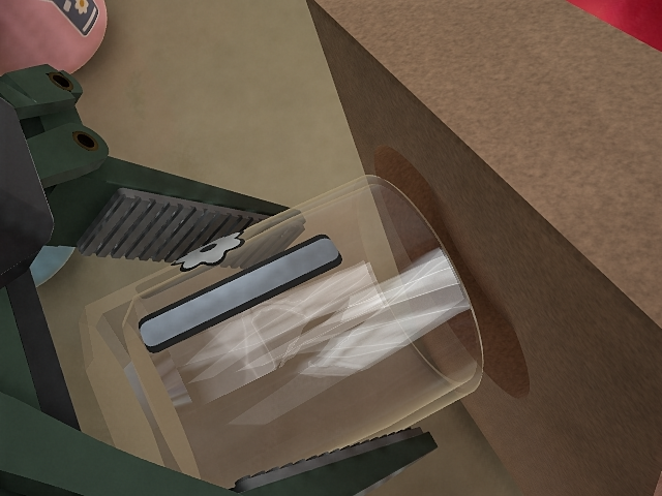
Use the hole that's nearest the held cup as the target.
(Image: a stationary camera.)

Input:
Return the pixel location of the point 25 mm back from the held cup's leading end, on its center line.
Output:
(336, 320)
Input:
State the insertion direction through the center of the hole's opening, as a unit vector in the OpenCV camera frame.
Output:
[0.88, -0.48, 0.06]
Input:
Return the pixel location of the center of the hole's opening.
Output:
(443, 271)
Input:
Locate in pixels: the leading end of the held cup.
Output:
(412, 283)
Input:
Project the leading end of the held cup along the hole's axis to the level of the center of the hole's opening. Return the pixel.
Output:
(431, 273)
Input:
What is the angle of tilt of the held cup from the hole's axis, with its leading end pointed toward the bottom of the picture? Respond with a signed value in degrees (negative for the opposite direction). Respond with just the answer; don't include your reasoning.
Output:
2
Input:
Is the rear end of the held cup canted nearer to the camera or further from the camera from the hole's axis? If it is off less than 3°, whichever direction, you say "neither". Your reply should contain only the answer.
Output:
Nearer
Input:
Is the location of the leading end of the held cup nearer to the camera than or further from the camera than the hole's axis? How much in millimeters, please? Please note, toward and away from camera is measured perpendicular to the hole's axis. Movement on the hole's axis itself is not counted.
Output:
Further, 17 mm
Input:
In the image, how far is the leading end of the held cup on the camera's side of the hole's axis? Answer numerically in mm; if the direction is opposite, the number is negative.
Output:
-17
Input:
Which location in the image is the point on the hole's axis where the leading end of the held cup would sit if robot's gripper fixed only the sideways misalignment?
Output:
(423, 283)
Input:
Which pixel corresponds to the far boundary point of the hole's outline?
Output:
(422, 282)
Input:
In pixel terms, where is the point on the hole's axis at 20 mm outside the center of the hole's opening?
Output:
(377, 308)
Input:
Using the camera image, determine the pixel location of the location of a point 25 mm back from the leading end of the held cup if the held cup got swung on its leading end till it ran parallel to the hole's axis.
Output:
(337, 325)
